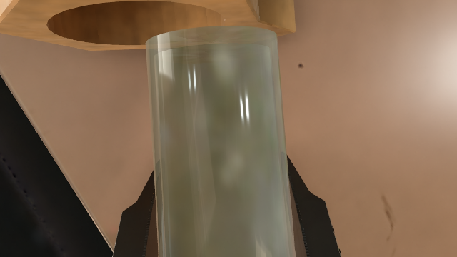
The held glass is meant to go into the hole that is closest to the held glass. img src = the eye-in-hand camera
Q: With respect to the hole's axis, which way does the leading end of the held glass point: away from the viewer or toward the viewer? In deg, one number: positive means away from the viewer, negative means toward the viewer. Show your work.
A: If it were straight, the held glass would be seen about 80° from end-on
It's seen about 79° from end-on
Its rear end leans 80 - 79 = 1° toward the viewer, so its leading end points away from the viewer
=> 1
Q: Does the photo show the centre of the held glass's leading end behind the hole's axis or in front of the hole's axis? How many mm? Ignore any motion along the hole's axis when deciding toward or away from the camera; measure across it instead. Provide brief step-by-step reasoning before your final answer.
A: Leading end at (212, 42), hole at (142, 28)
Gap along the axis ≈ 3.3 mm
Pushed straight in, it lands at (211, 35)
Its miss has a component of 10.7 px away from the viewer
Scale that way ≈ 0.54 px/mm
Offset = 10.7 / 0.54 = 19.8 mm
=> Behind, 19.8 mm
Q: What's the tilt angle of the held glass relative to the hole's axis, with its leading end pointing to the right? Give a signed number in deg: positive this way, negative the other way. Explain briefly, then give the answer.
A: Leading end at (212, 42)
50 mm back along its center line: (219, 148)
If it were straight, that would be at (221, 148)
The difference has a component of 2.2 px to the left
At about 2.07 px/mm, that's 2.2 / 2.07 = 1.1 mm
Its rear end leans asin(1.1 / 50) = 1° that way, so its leading end points to the right
=> 1
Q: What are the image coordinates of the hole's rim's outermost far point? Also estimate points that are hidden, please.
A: (152, 44)
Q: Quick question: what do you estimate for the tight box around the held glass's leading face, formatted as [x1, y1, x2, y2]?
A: [145, 25, 277, 53]
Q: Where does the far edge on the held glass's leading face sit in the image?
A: (207, 53)
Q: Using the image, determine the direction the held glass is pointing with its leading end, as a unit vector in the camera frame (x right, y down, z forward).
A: [-0.07, -0.99, -0.09]
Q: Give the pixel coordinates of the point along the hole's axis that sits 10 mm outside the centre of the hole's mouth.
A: (145, 54)
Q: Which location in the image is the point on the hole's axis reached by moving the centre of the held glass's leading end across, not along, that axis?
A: (143, 37)
